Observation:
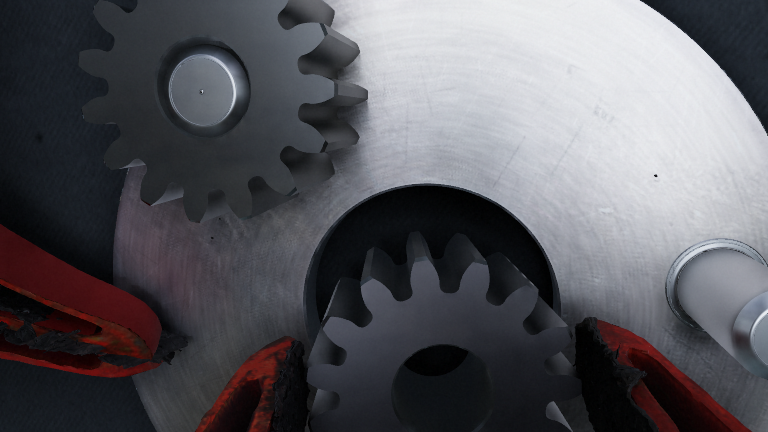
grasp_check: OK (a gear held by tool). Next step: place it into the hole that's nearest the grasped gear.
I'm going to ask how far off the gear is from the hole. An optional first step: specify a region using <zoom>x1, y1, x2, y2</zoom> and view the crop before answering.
<zoom>250, 2, 680, 432</zoom>
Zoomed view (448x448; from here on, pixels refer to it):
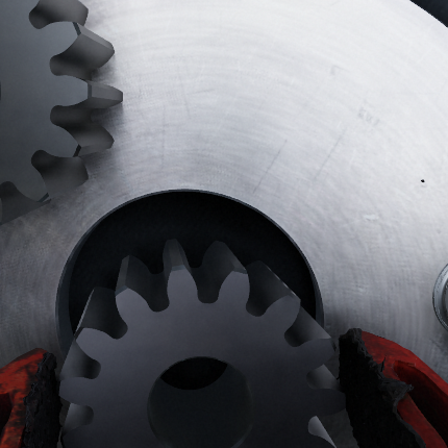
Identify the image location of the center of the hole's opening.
(184, 322)
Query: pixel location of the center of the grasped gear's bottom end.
(189, 350)
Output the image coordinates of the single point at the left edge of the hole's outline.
(58, 291)
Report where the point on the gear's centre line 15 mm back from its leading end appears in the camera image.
(195, 381)
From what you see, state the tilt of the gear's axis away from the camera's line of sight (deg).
20
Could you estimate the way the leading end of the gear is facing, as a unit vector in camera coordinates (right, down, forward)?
[0.01, -0.13, 0.99]
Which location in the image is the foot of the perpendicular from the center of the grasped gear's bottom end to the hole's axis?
(182, 329)
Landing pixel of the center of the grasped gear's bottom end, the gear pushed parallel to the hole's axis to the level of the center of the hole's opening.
(191, 342)
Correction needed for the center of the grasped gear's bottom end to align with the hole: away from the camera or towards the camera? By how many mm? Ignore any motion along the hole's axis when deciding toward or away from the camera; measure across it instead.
3.7 mm towards
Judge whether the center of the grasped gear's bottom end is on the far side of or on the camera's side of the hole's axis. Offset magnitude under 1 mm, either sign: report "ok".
Far side
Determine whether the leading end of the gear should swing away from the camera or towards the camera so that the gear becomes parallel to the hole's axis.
Towards
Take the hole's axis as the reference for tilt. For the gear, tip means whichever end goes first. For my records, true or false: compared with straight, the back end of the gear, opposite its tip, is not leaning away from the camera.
True
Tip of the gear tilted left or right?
Left
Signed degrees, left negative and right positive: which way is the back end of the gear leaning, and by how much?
+7°
